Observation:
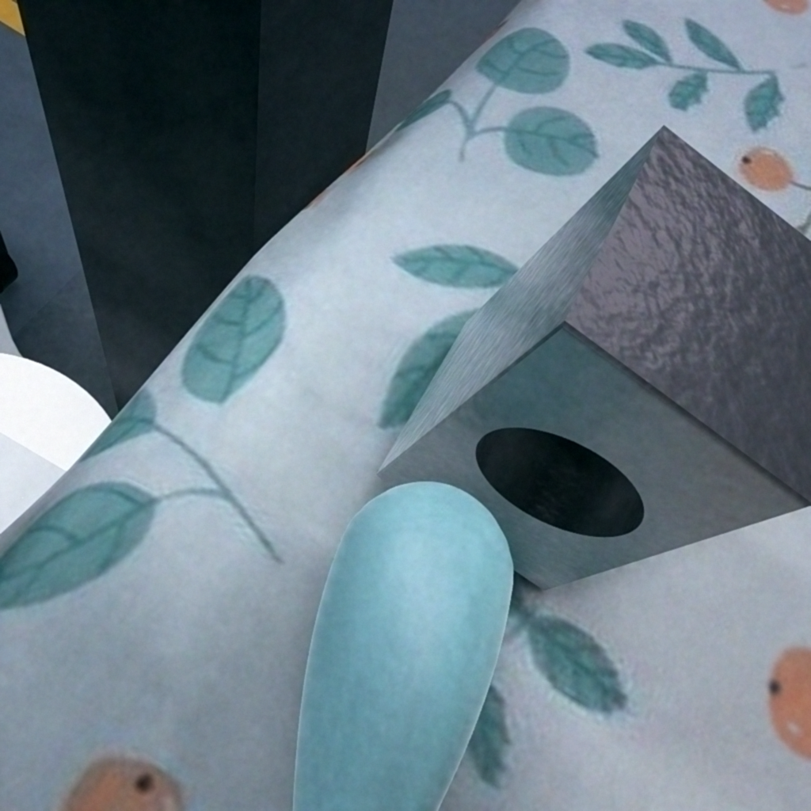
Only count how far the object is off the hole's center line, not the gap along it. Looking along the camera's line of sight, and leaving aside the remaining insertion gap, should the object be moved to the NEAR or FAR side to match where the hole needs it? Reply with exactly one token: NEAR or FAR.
NEAR

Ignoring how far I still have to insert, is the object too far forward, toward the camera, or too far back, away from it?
It's too far back.

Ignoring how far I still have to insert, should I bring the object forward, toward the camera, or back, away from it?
I should bring it forward.

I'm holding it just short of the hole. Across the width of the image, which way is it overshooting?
To the left.

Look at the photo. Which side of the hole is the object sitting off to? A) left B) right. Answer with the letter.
A

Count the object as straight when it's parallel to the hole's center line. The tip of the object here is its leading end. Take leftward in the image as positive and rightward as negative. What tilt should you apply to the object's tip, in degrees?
-11.4°

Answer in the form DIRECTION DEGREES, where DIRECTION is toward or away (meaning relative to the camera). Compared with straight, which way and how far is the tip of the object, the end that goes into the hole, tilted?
toward 3.6
